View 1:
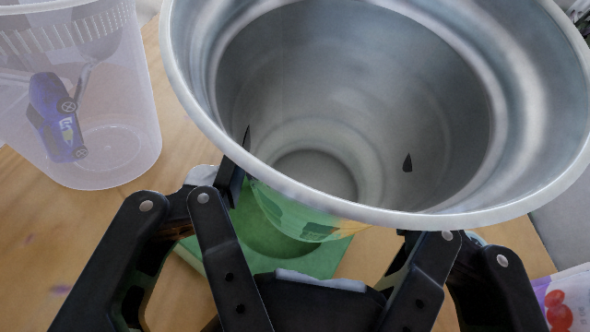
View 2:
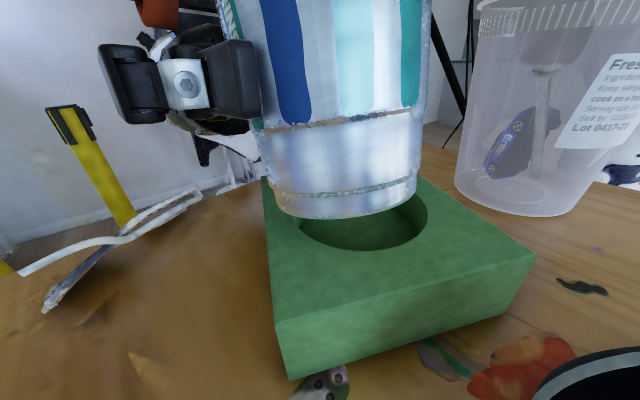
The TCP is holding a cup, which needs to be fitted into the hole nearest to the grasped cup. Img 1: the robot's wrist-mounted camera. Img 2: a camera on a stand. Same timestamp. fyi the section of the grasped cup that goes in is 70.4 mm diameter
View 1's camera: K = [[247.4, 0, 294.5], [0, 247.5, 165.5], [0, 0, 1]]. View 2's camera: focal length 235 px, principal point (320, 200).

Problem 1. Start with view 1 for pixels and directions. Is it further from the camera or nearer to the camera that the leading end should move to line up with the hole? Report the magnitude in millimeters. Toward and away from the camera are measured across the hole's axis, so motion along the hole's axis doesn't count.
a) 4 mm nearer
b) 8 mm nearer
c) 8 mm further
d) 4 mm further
b
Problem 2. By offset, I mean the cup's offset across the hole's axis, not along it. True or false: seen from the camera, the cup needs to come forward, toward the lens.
True
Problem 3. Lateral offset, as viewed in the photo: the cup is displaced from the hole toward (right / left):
Right
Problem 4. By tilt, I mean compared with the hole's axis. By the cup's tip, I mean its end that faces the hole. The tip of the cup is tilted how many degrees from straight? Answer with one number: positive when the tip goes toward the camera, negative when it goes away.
-14.1°
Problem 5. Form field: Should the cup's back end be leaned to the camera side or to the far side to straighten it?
The back end should be leaned 14.1° to the far side.
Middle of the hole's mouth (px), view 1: (282, 204)
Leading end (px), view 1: (310, 191)
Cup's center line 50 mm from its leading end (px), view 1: (323, 158)
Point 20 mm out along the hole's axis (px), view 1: (287, 189)
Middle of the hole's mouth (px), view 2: (357, 204)
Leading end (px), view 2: (344, 192)
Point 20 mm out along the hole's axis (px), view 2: (358, 173)
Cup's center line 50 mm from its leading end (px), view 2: (330, 81)
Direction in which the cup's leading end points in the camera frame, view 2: [0.15, 0.94, 0.31]
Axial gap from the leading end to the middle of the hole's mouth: 16 mm
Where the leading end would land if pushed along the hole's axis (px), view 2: (344, 219)
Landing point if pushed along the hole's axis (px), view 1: (304, 203)
